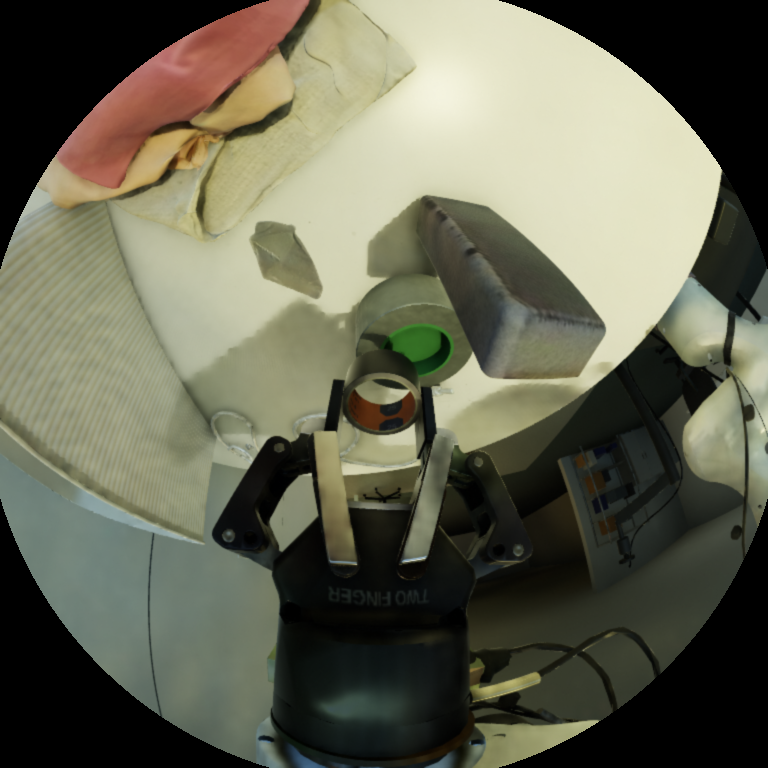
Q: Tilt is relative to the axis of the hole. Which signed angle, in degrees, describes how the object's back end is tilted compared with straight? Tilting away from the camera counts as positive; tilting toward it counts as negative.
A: -17°
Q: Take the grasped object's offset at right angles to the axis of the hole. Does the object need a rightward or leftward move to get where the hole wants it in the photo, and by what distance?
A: Rightward, 26.2 mm
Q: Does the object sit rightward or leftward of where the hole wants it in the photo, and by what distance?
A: Leftward, 26.2 mm
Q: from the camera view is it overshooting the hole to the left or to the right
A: to the left
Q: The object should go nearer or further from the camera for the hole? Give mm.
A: Further, 11.3 mm.
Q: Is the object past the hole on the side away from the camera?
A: No
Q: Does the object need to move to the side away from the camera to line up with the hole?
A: Yes
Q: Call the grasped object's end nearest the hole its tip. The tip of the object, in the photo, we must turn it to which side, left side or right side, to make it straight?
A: left
